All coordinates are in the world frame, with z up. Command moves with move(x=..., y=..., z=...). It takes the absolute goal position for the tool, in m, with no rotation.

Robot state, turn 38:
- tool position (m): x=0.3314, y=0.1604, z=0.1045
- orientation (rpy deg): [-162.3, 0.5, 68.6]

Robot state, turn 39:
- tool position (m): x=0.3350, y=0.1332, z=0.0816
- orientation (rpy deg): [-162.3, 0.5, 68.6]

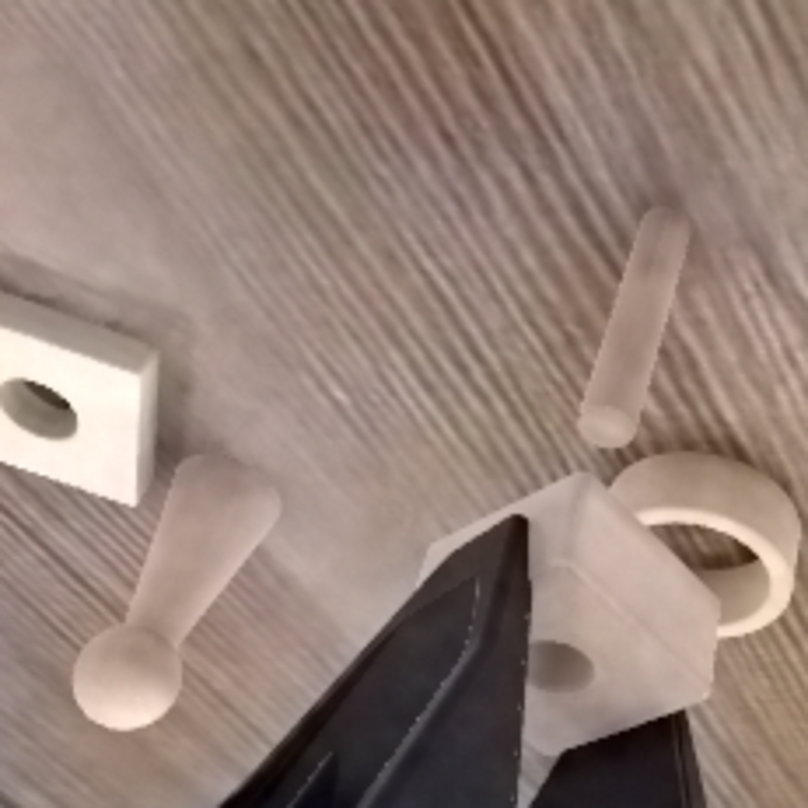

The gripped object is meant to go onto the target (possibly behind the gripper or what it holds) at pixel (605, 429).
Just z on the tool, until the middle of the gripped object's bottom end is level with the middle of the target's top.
move(x=0.3350, y=0.1332, z=0.0564)

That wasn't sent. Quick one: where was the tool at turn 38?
x=0.3314, y=0.1604, z=0.1045

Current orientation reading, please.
[-162.3, 0.5, 68.6]

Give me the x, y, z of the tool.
x=0.3350, y=0.1332, z=0.0816
